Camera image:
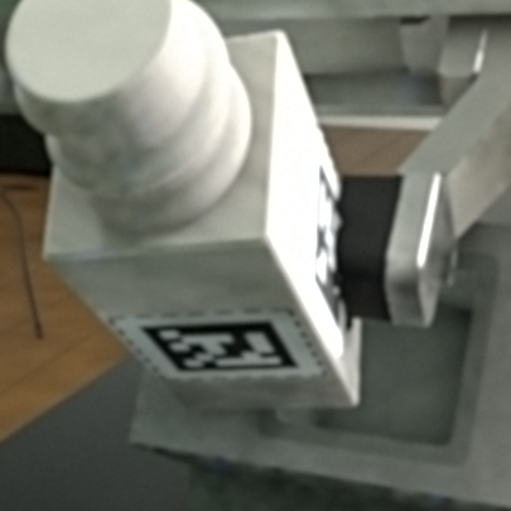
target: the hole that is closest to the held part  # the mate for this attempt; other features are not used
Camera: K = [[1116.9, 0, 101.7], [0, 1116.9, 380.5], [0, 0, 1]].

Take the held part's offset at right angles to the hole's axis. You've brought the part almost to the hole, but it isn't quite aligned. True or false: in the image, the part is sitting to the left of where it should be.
True

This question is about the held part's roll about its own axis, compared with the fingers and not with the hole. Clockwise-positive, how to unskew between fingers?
+8°

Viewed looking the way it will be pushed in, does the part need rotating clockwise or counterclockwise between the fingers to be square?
clockwise

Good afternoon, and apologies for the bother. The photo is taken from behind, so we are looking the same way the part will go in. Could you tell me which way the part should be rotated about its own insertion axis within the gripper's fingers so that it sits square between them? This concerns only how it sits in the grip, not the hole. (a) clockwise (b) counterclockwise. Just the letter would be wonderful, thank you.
a

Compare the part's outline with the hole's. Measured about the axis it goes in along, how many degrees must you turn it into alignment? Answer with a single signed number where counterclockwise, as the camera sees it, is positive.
-10 degrees

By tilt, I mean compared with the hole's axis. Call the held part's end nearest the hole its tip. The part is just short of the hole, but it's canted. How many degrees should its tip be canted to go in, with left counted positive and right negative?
-3°

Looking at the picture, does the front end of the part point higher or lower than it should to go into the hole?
lower

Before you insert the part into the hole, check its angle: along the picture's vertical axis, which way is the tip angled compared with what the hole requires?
Down

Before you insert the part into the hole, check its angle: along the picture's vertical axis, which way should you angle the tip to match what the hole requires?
Up
